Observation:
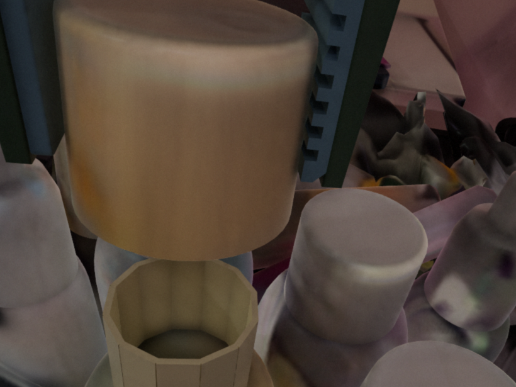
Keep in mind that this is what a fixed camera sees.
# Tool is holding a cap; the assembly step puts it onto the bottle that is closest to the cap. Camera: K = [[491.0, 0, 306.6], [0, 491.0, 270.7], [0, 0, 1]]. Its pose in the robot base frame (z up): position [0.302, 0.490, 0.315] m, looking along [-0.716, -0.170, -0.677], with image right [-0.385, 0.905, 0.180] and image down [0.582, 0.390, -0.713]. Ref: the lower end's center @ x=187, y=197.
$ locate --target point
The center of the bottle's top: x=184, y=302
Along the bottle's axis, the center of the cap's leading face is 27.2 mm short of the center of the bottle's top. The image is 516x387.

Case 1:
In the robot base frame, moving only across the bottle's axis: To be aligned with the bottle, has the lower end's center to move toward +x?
Yes
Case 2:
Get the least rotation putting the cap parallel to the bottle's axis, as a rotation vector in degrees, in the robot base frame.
[-3, 4, 0]
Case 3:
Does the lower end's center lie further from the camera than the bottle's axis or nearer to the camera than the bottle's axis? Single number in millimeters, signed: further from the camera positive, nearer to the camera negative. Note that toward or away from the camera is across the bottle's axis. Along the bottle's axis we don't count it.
2.1
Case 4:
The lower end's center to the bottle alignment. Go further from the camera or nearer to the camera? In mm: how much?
Nearer, 2.1 mm
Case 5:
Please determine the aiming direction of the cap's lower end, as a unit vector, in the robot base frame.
[0.08, 0.05, -1.00]
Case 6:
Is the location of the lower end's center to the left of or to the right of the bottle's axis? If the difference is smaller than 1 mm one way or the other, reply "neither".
neither
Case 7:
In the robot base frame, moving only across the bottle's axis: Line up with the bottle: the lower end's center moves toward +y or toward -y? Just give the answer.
+y
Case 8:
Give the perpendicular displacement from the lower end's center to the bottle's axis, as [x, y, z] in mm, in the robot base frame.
[1.9, 1.0, 0.0]
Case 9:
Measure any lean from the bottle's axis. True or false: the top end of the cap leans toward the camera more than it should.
False
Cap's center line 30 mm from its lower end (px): x=190, y=27
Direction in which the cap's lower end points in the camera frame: [-0.17, 0.77, 0.61]
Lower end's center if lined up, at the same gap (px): x=185, y=204
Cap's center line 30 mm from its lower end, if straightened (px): x=190, y=32
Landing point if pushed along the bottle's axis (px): x=185, y=295
